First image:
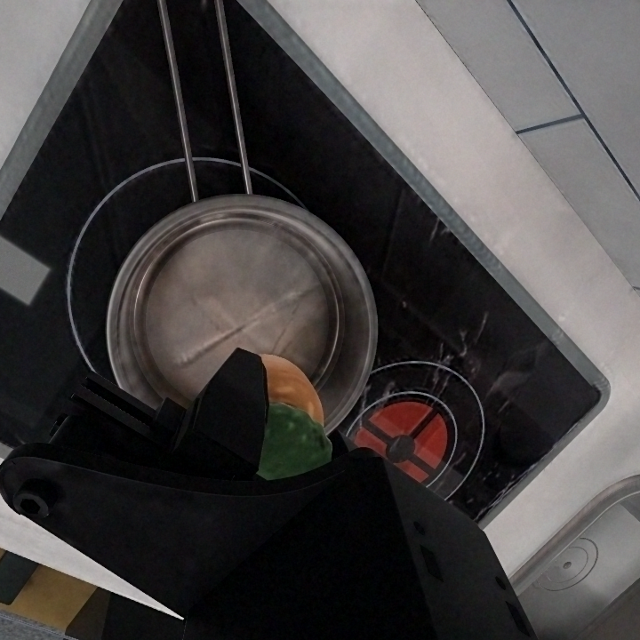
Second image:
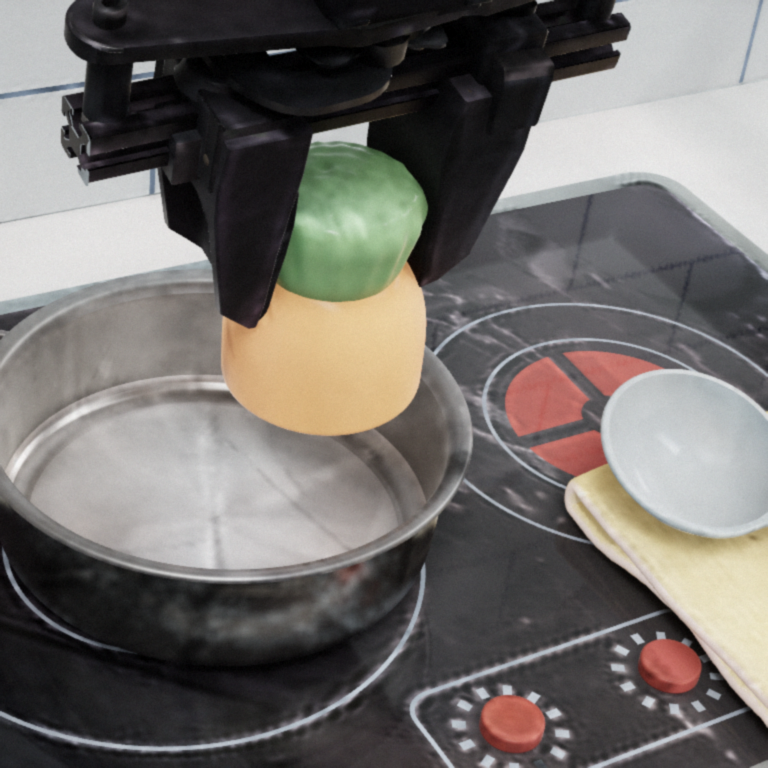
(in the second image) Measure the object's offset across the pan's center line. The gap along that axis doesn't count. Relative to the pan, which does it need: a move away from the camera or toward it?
away

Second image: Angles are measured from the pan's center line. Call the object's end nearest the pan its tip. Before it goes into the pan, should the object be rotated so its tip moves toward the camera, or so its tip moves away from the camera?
It should be rotated so its tip moves toward the camera.

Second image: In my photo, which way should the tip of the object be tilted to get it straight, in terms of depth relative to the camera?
Toward the camera

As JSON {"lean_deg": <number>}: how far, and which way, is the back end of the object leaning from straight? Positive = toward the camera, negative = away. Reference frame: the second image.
{"lean_deg": 2}

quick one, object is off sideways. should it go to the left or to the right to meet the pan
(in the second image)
to the left

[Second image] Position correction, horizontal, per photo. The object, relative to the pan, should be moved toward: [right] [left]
Left

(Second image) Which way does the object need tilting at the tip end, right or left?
Left

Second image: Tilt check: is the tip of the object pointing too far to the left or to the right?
right
